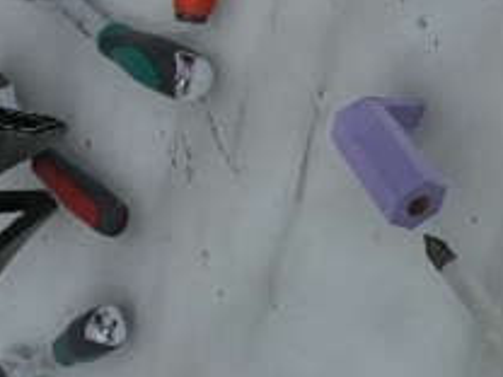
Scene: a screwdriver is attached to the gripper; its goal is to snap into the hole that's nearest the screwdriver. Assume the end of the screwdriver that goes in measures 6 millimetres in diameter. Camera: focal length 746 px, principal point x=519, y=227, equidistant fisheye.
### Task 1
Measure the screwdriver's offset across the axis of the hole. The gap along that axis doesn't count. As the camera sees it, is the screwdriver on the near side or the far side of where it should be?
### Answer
the far side
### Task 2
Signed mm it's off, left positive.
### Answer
3.1 mm
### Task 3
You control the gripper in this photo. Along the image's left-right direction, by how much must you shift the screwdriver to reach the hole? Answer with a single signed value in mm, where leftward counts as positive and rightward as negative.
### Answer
-3.1 mm
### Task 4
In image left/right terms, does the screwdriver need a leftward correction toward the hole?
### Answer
No
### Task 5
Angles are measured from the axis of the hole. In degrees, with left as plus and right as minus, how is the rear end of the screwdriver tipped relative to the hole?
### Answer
-2°
